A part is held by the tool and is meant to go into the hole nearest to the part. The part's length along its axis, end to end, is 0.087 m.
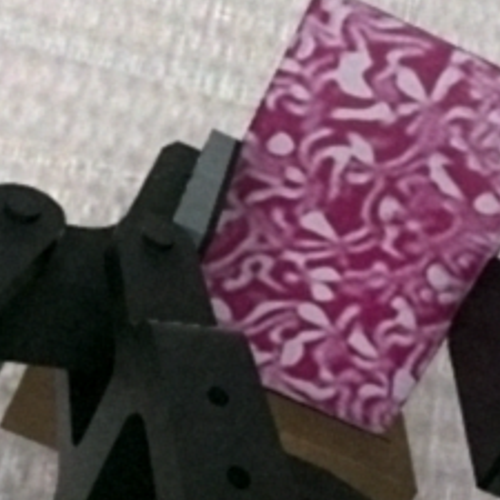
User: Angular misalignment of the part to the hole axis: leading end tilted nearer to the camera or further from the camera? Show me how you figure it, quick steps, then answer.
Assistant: If it were straight, the part would be seen about 55° from end-on
It's seen about 50° from end-on
Its back end leans 55 - 50 = 5° nearer to the camera, so its leading end points further from the camera
Answer: Further
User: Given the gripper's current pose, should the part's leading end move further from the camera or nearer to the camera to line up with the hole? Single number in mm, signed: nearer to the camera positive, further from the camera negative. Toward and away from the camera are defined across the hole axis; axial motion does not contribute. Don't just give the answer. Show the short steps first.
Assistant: Leading end at (265, 387), hole at (247, 378)
Gap along the axis ≈ 2.5 mm
Pushed straight in, it lands at (260, 396)
Its miss has a component of 7.9 px nearer to the camera
Scale that way ≈ 2.93 px/mm
Offset = 7.9 / 2.93 = 2.7 mm
Answer: -2.7
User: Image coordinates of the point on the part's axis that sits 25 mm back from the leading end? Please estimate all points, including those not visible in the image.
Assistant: (314, 298)
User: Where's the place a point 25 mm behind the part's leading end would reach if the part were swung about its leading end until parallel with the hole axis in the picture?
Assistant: (315, 292)
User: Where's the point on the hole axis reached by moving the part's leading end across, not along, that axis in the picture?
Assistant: (251, 369)
